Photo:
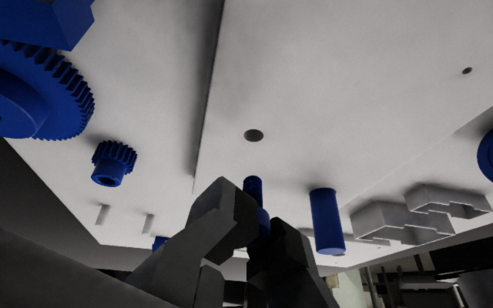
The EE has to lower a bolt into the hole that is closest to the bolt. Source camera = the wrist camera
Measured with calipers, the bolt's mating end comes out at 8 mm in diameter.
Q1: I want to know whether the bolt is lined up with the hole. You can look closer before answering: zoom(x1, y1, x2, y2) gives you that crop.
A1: zoom(180, 100, 300, 220)
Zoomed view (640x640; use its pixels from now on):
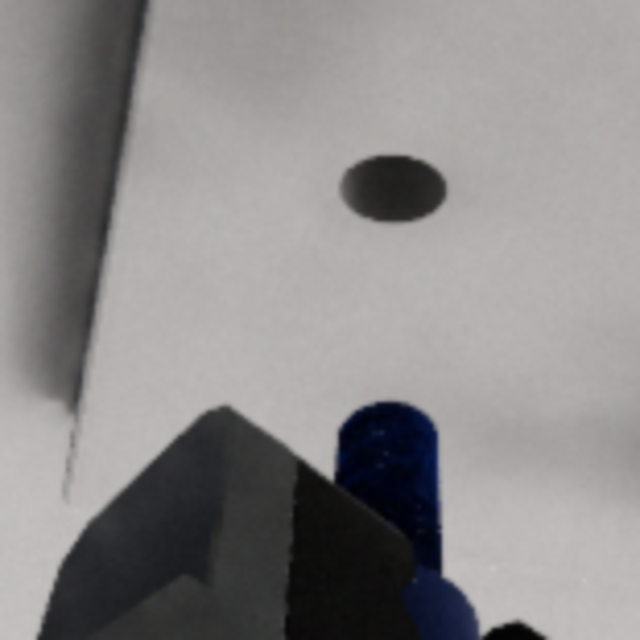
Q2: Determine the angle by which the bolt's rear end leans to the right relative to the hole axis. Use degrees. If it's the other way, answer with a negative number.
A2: 0
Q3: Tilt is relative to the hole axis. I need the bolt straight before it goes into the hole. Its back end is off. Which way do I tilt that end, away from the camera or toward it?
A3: Away from the camera.
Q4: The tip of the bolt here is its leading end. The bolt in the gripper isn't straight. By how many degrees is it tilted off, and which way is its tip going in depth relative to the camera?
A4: 23°, tip away from the camera
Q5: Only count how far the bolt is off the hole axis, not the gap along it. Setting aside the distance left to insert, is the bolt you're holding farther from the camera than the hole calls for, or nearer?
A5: Farther
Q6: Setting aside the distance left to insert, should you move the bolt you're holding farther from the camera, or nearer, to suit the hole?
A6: Nearer
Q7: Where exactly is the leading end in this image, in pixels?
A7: (387,439)
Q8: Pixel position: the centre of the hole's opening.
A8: (392,190)
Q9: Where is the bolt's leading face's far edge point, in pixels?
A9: (387,478)
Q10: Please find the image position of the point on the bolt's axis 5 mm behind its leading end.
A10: (387,479)
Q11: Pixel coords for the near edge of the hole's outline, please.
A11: (393,156)
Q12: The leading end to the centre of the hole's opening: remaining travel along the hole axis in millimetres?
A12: 20.8 mm
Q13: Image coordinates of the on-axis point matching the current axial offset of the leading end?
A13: (387,401)
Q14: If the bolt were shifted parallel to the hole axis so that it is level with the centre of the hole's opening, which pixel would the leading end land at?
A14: (392,233)
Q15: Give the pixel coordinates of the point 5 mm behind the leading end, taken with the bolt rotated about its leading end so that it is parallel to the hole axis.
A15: (386,495)
